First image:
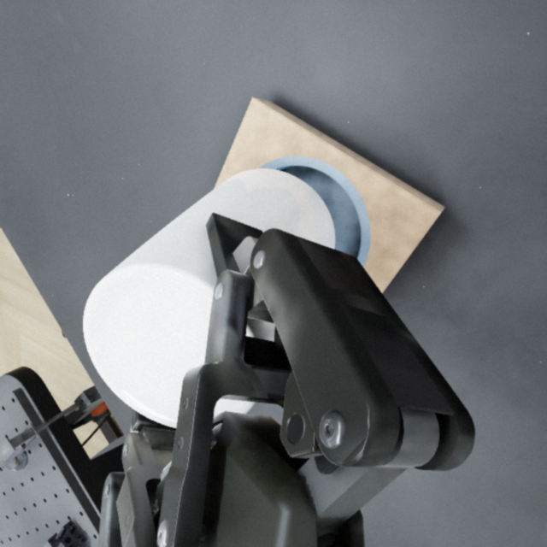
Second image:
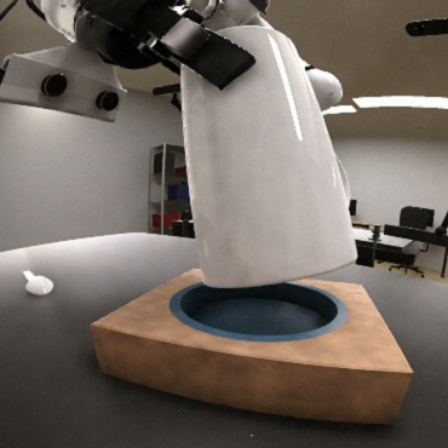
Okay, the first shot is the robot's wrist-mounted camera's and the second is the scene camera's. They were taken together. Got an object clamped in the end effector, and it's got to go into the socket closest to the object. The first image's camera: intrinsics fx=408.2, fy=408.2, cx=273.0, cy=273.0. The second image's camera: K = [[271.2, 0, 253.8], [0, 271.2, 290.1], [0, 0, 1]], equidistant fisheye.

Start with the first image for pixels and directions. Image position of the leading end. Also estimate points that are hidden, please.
(267, 237)

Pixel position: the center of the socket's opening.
(295, 234)

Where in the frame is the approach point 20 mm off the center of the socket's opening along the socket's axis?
(281, 240)

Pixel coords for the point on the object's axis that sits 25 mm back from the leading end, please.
(255, 251)

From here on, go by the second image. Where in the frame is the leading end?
(280, 267)

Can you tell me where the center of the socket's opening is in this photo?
(259, 300)

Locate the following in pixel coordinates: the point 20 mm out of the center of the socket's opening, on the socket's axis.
(261, 264)

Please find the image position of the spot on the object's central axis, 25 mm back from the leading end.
(272, 222)

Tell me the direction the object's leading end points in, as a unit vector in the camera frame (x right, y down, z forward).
[0.18, 0.96, 0.21]

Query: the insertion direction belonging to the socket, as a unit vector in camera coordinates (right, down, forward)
[-0.05, 0.95, 0.30]

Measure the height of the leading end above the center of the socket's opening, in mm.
18.1

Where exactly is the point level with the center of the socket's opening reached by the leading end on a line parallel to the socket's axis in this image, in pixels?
(277, 299)

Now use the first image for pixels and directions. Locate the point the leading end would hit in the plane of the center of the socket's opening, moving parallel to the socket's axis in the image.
(279, 232)

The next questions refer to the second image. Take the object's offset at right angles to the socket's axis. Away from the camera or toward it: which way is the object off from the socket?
away

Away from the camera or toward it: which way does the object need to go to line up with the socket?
toward

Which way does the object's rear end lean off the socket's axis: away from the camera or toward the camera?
Away

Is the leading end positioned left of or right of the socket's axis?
Right

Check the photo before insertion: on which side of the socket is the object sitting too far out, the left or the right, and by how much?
The right, 10.3 mm

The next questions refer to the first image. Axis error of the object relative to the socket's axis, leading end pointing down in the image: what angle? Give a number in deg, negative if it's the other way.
-12.1

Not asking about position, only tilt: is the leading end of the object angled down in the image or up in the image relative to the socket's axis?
Up
